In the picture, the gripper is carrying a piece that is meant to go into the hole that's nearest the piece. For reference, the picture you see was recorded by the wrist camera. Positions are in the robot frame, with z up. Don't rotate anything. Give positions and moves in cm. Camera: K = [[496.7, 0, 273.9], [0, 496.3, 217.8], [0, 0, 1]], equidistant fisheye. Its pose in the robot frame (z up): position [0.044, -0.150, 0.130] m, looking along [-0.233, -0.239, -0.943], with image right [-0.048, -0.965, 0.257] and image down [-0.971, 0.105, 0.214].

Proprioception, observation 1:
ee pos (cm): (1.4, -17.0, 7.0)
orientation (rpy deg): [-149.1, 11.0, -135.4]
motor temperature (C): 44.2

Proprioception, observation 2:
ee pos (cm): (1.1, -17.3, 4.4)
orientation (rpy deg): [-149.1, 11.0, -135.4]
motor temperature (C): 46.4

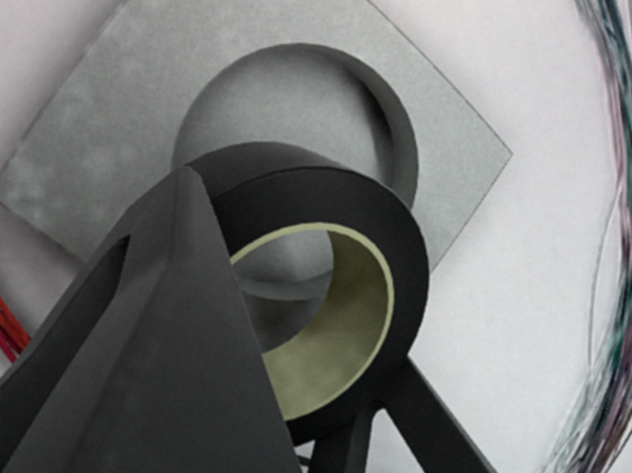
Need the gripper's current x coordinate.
1.1
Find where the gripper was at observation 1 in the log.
(1.4, -17.0, 7.0)
